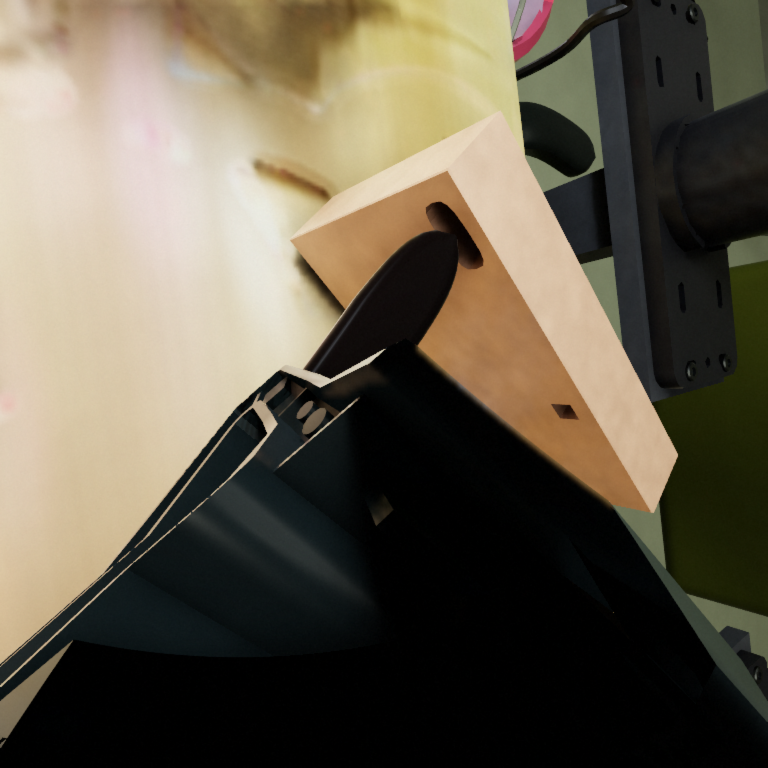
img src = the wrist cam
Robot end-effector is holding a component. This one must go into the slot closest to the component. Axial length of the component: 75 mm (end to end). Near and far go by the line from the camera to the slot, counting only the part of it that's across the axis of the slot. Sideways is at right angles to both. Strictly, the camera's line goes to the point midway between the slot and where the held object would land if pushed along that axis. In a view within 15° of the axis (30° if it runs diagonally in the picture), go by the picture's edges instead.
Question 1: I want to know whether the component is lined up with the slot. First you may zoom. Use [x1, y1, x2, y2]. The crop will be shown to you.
[260, 50, 590, 380]
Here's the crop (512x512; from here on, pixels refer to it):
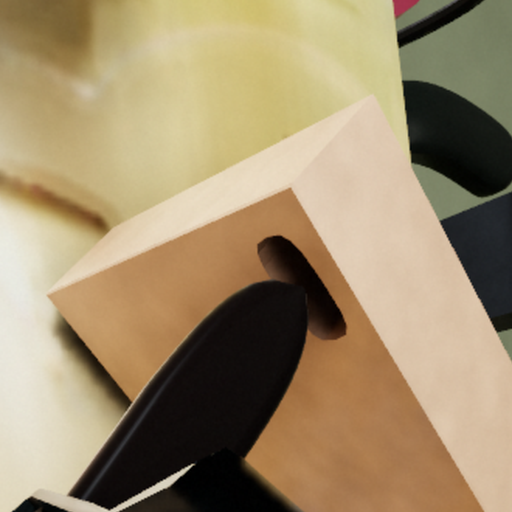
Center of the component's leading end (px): (291, 294)
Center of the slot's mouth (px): (302, 290)
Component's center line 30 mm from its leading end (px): (167, 456)
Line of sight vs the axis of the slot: 49.1 degrees
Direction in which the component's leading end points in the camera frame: [0.55, -0.75, 0.37]
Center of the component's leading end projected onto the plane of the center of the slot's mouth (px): (315, 265)
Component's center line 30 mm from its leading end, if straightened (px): (163, 447)

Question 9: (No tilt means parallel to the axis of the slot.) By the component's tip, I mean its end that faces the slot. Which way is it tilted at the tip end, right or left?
left

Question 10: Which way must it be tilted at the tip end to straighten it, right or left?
right

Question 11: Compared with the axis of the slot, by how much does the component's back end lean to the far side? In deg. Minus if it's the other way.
2.6

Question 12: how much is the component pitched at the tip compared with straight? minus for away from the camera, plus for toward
+2.6°

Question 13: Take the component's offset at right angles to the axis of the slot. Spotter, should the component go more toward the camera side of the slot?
No

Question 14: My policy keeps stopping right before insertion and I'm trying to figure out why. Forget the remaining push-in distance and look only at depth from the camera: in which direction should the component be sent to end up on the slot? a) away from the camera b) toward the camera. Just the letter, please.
a
